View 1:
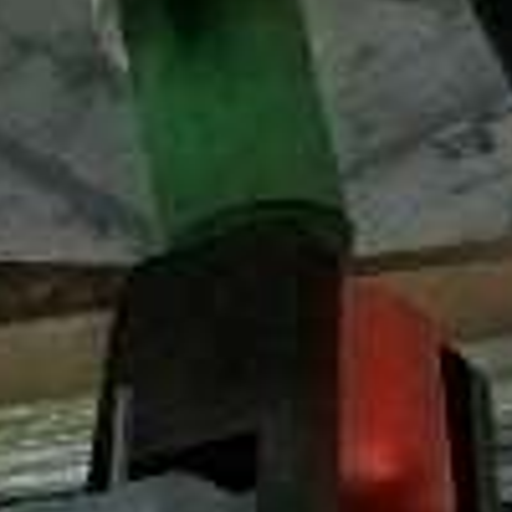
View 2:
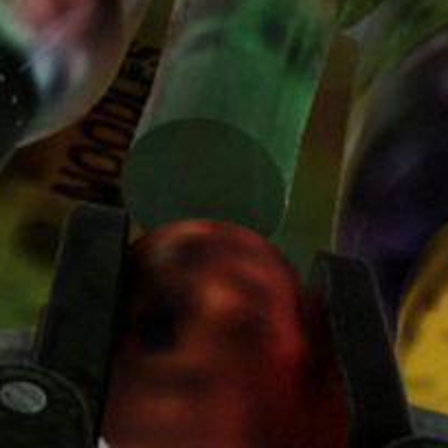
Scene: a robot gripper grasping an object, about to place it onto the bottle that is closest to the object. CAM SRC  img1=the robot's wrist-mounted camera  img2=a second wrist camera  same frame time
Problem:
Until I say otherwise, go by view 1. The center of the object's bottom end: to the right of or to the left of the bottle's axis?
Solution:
Right

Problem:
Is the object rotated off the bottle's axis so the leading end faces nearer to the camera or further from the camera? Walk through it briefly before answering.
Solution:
If it were straight, the object would be seen about 63° from end-on
It's seen about 60° from end-on
Its back end leans 63 - 60 = 3° nearer to the camera, so its leading end points further from the camera
Answer: Further

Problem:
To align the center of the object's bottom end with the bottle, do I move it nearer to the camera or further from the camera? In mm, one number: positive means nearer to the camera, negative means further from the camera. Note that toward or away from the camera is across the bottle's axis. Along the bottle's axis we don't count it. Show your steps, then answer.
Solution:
View 1: leading end at [310, 347], bottle at [259, 254]
View 2: leading end at [203, 308], bottle at [203, 192]
Let g be the gap along the axis, d the offset away from view 1's camera, and s the offset to the right in view 1
s ≈ 3.1 mm
In view 1 it looks 9.7 mm out along the axis: 0.85 g + 0.52 d - 0.01 s = 9.7
In view 2 it looks 3.8 mm across the axis (right is positive): -0.89 d - 0.46 s = 3.8
Solving: g = 15.0 mm, d = -5.9 mm
Answer: -5.9

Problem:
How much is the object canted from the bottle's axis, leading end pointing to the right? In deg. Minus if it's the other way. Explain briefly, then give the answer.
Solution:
Leading end at [310, 347]
10 mm back along its center line: [313, 443]
If it were straight, that would be at [331, 443]
The difference has a component of 17.6 px to the left
At about 10.81 px/mm, that's 17.6 / 10.81 = 1.6 mm
Its back end leans asin(1.6 / 10) = 9° that way, so its leading end points to the right
Answer: 9
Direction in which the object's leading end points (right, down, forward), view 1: [0.00, -0.74, 0.68]
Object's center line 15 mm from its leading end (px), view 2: [201, 387]
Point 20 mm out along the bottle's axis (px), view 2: [174, 291]
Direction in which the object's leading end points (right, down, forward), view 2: [0.00, -0.54, 0.84]
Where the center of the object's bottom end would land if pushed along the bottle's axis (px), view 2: [222, 235]
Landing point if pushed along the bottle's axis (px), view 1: [282, 219]
